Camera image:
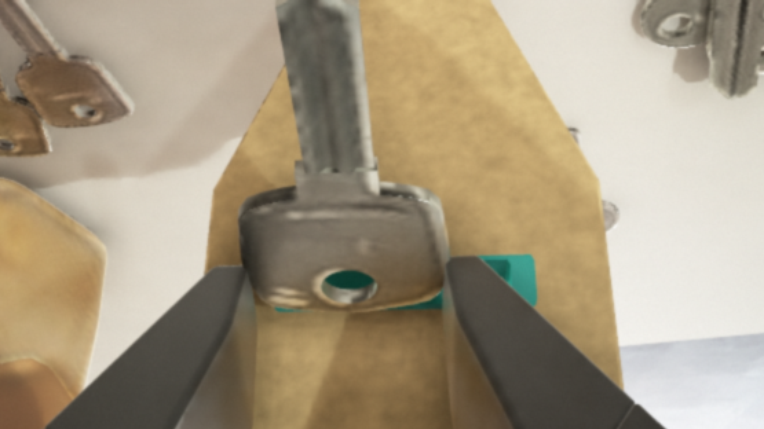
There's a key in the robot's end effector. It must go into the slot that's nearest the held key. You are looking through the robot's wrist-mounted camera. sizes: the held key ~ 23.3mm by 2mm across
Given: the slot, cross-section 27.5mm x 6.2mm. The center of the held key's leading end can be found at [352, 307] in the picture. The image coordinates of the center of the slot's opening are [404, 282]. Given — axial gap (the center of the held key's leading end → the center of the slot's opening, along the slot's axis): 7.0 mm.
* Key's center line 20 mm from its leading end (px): [337, 198]
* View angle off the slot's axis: 27°
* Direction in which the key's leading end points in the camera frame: [0.05, 0.62, 0.79]
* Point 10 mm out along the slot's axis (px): [401, 245]
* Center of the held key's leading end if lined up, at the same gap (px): [402, 256]
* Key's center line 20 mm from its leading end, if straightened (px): [336, 222]
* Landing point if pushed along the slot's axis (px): [357, 331]
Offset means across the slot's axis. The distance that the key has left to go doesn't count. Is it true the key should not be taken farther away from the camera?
No
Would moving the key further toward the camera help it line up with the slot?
No
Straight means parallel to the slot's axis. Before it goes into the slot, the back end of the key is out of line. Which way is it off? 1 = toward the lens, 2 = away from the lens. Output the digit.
2
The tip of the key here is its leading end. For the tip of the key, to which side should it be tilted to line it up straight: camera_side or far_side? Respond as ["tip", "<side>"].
["tip", "far_side"]
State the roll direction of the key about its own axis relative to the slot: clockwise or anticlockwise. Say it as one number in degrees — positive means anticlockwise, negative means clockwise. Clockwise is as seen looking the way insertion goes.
+1
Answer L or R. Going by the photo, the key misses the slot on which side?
L
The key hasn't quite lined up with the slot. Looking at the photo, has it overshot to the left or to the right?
It has overshot to the left.
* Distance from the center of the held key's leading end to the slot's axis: 9.0 mm
